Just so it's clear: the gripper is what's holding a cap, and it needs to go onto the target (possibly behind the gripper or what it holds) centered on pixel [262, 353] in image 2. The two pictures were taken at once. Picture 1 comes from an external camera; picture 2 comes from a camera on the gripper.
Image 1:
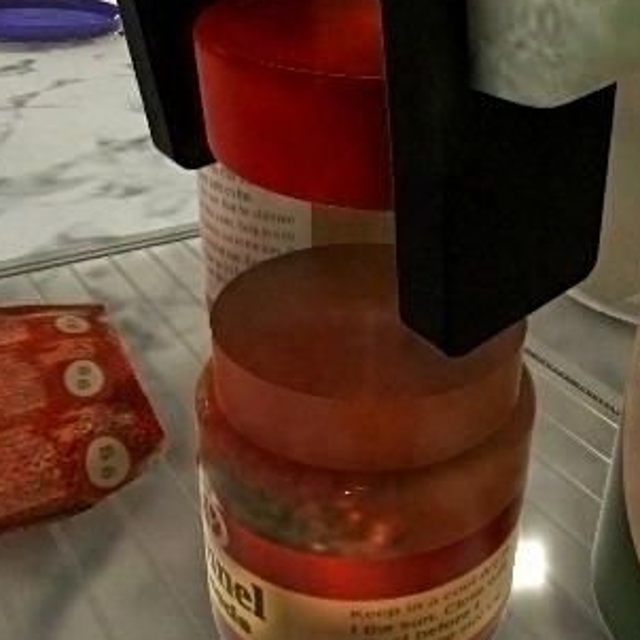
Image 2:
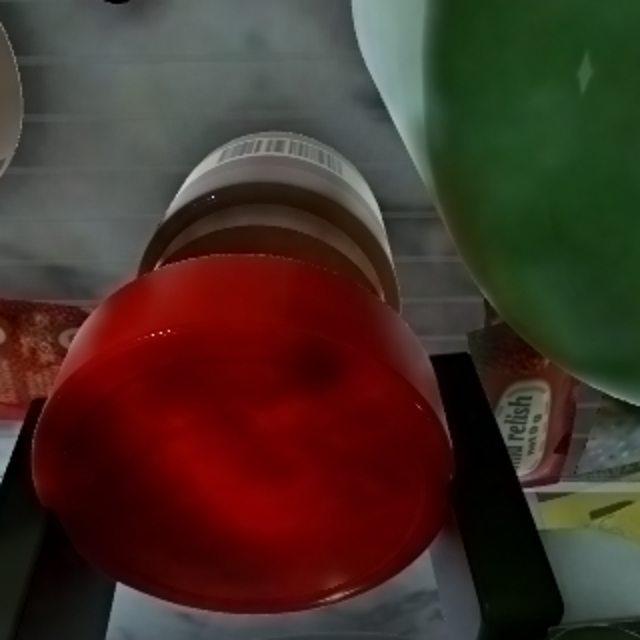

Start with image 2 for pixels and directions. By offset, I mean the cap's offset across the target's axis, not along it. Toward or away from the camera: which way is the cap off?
Toward the camera
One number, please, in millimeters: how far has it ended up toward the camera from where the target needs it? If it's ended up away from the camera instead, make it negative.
+4 mm
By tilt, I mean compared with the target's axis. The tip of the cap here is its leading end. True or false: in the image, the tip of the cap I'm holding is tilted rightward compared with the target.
False
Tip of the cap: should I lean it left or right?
Right.
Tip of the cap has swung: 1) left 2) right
1
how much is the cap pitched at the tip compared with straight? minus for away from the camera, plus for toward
+5°
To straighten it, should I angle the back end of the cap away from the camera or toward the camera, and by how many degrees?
Toward the camera, 5 degrees
